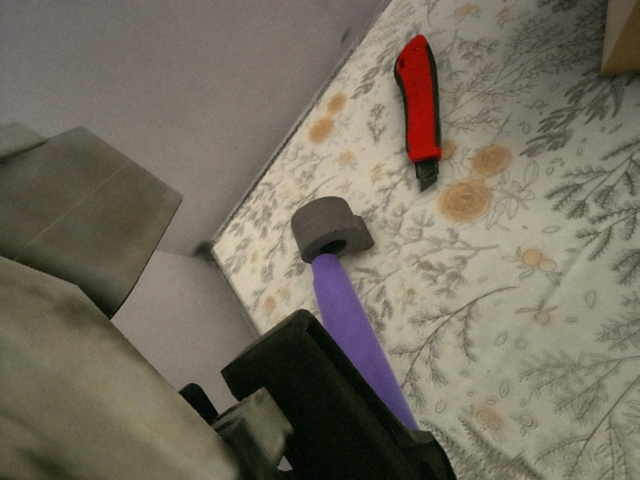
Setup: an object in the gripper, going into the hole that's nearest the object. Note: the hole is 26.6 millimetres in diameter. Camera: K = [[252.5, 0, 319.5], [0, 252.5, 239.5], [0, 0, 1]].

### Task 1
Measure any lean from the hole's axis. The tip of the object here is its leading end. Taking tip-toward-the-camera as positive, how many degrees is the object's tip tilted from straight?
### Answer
-20 degrees
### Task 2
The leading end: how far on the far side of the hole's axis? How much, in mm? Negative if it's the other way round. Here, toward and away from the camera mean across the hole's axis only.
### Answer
3.1
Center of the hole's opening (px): [333, 248]
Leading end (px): [324, 263]
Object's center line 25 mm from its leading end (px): [332, 284]
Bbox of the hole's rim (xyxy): [318, 239, 346, 256]
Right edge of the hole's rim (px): [347, 242]
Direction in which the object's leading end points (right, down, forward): [-0.24, -0.62, 0.75]
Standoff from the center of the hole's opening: 9.1 mm
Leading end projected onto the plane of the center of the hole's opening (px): [321, 254]
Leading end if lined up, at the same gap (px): [336, 257]
